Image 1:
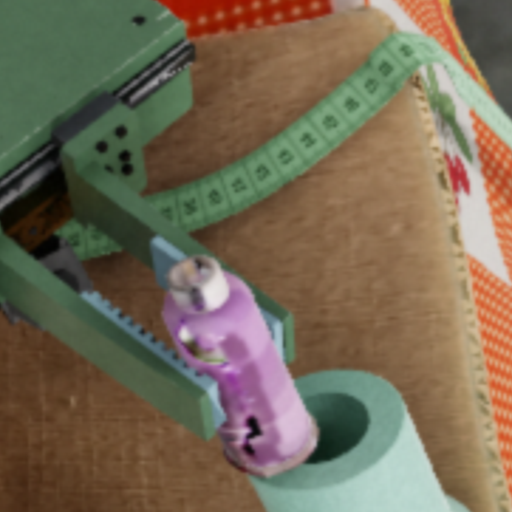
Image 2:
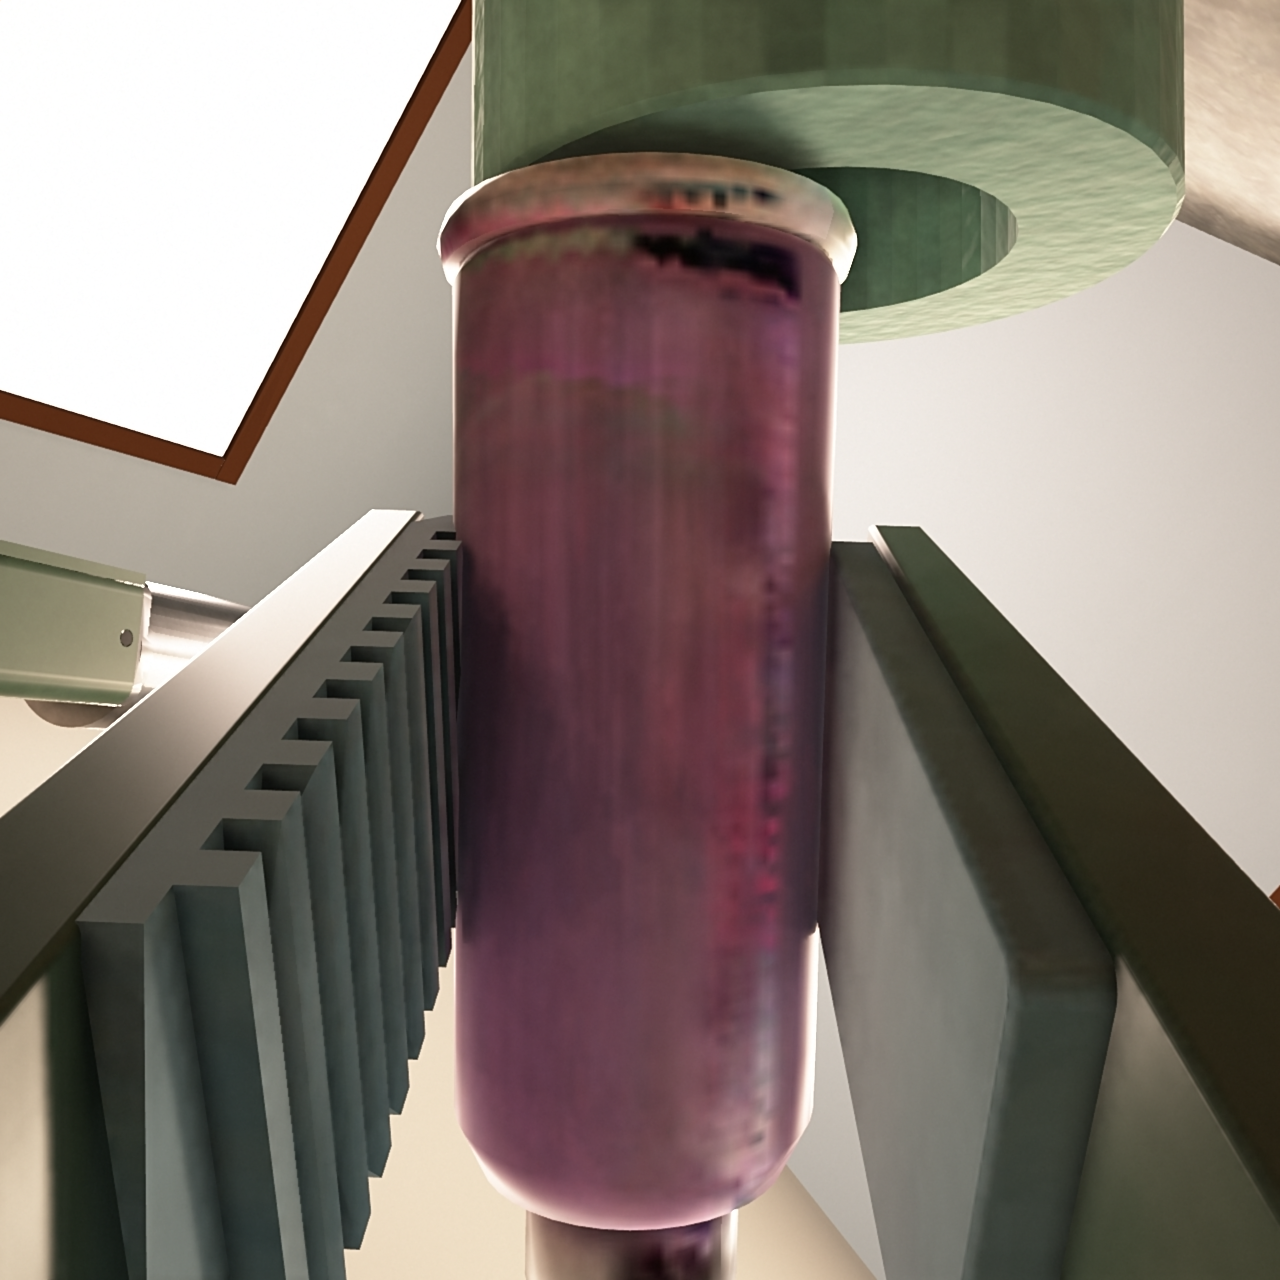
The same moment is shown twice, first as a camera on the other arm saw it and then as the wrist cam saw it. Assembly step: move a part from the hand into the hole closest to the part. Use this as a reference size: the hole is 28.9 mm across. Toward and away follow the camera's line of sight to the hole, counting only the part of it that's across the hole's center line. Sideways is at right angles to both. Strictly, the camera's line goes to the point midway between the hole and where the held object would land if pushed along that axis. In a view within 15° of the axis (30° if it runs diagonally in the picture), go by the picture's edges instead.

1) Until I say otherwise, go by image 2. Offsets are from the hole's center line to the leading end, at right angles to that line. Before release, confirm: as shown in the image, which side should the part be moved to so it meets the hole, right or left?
Right

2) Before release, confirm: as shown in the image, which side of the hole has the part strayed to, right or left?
Left

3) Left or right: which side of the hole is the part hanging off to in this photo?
left

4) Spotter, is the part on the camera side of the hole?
Yes

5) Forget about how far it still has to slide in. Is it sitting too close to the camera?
Yes

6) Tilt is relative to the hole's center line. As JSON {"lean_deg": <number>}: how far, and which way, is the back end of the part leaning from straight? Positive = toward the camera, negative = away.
{"lean_deg": -3}

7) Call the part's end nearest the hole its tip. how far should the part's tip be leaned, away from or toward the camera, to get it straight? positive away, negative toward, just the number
+3°

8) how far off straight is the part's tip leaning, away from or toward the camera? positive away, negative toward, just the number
-3°
